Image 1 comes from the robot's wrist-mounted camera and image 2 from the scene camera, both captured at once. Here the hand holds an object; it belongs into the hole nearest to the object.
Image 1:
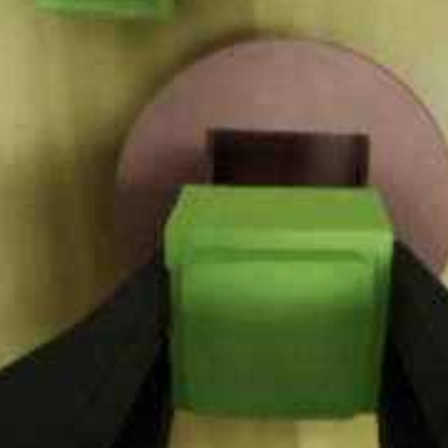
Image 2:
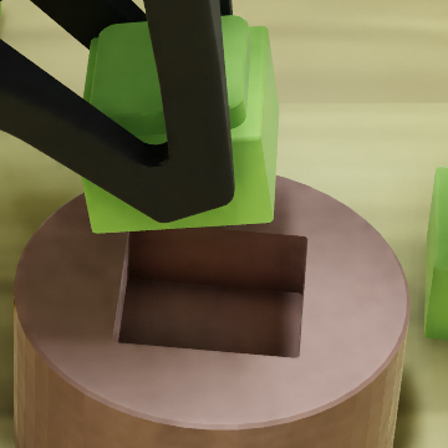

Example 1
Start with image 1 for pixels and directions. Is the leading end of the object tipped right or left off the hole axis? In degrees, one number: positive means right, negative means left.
-1
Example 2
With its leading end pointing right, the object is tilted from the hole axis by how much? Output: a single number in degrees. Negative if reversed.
-1
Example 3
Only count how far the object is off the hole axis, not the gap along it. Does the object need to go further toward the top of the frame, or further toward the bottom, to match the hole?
Further toward the top
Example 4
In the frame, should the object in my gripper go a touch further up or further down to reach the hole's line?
up
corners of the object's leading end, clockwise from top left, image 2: (106, 120), (279, 108), (273, 223), (91, 234)
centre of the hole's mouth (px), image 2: (212, 288)
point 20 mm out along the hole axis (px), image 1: (282, 233)
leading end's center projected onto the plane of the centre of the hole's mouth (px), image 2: (181, 285)
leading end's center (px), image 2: (187, 170)
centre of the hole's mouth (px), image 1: (284, 212)
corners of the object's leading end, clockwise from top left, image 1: (183, 184), (378, 187), (367, 353), (188, 349)
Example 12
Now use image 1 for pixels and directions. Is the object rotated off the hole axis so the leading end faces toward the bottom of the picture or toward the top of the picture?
up
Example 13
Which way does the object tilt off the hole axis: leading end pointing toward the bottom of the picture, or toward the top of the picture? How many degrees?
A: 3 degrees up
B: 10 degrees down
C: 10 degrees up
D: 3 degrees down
C
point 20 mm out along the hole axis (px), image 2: (217, 204)
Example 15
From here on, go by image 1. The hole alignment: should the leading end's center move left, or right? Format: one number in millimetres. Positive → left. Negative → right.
-0.3
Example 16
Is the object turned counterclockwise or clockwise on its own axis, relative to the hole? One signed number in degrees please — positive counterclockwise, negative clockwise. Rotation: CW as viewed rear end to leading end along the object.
1
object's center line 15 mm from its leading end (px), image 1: (277, 317)
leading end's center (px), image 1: (279, 274)
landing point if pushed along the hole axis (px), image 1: (283, 239)
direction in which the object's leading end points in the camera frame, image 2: [0.15, 0.74, 0.65]
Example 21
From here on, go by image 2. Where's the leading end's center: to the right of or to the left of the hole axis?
left
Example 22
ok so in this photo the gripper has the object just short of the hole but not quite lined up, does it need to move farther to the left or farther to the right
farther to the right
